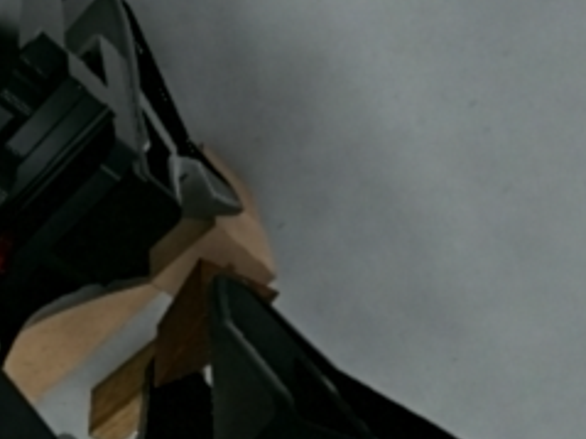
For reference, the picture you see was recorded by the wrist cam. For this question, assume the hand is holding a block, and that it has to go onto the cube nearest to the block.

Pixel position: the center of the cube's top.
(214, 280)
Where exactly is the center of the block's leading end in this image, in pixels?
(216, 308)
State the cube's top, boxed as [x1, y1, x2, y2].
[149, 224, 279, 330]
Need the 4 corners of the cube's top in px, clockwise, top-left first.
(149, 282), (217, 224), (279, 278), (212, 330)
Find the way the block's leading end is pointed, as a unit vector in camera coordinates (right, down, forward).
[-0.05, -0.61, 0.79]
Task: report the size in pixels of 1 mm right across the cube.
3.1
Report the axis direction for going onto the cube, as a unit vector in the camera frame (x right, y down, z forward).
[-0.10, -0.61, 0.79]
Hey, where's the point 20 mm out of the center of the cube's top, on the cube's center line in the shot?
(221, 318)
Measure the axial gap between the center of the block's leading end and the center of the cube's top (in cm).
1.48 cm
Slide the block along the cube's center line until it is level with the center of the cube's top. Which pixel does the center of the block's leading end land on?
(212, 280)
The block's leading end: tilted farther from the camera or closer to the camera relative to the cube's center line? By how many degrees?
Farther, 1 degree
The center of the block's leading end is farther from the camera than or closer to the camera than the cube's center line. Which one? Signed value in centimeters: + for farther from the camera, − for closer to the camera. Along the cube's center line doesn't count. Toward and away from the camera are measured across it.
-0.02
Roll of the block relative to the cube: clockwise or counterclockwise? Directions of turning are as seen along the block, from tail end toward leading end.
Counterclockwise
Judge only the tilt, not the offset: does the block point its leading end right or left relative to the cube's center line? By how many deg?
Right, 3 degrees
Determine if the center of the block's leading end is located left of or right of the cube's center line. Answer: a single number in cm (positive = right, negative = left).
-0.07
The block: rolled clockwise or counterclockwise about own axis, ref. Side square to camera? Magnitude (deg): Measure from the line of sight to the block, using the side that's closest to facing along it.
Clockwise, 32 degrees
